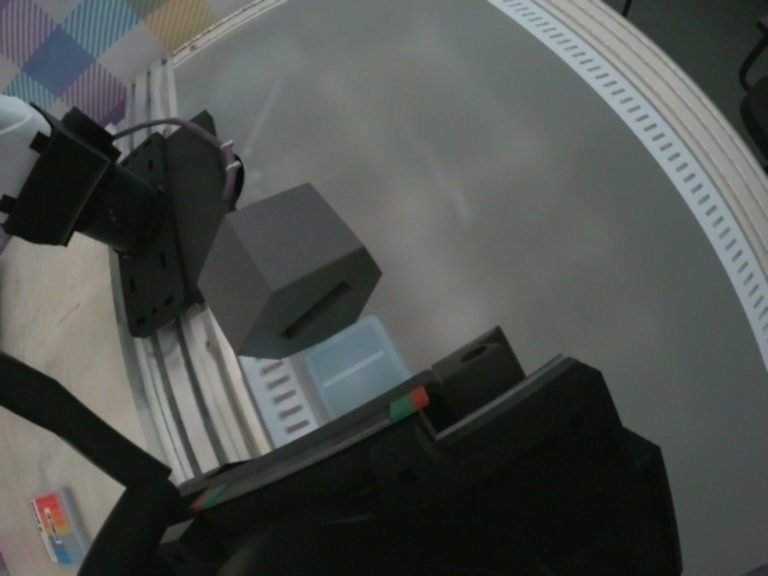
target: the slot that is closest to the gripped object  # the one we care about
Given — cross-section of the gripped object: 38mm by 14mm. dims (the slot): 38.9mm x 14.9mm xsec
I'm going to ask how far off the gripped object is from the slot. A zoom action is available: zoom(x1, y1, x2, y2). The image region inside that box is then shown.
zoom(210, 240, 400, 430)
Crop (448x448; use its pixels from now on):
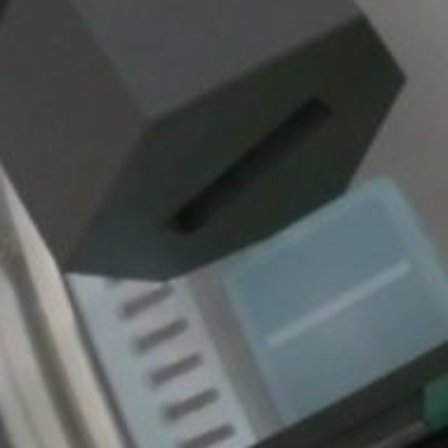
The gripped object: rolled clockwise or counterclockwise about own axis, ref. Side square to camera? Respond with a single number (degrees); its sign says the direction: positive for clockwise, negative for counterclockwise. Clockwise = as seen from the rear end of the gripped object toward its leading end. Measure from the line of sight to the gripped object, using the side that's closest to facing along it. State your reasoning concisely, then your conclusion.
Across its leading end, its midline runs from (229, 276) to (392, 181)
Square to the camera, that would run from (222, 271) to (395, 188)
So it's rolled about 11° counterclockwise
Answer: -11
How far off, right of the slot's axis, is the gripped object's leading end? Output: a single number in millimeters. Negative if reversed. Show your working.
Leading end at (309, 230), slot at (248, 169)
Gap along the axis ≈ 17.0 mm
Pushed straight in, it lands at (258, 161)
Its miss has a component of 12.5 px right
Scale that way ≈ 5.15 px/mm
Offset = 12.5 / 5.15 = 2.4 mm
Answer: +2.4
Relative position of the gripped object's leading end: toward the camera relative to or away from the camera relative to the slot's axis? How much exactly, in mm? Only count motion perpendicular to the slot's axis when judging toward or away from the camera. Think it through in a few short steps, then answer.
Leading end at (309, 230), slot at (248, 169)
Gap along the axis ≈ 17.0 mm
Pushed straight in, it lands at (258, 161)
Its miss has a component of 0.4 px toward the camera
Scale that way ≈ 1.82 px/mm
Offset = 0.4 / 1.82 = 0.2 mm
Answer: Toward, 0.2 mm
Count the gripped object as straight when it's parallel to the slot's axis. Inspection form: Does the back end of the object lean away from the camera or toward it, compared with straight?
The back end leans 10° toward the camera.
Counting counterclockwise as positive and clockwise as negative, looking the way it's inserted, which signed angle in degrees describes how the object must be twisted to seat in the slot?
3°
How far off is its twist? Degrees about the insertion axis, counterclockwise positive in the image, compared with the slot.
-3
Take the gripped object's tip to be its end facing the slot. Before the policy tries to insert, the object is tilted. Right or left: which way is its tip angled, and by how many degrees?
Right, 11 degrees
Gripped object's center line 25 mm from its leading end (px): (366, 346)
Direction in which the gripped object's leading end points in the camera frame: [-0.45, -0.76, 0.48]
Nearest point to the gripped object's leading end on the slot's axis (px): (299, 238)
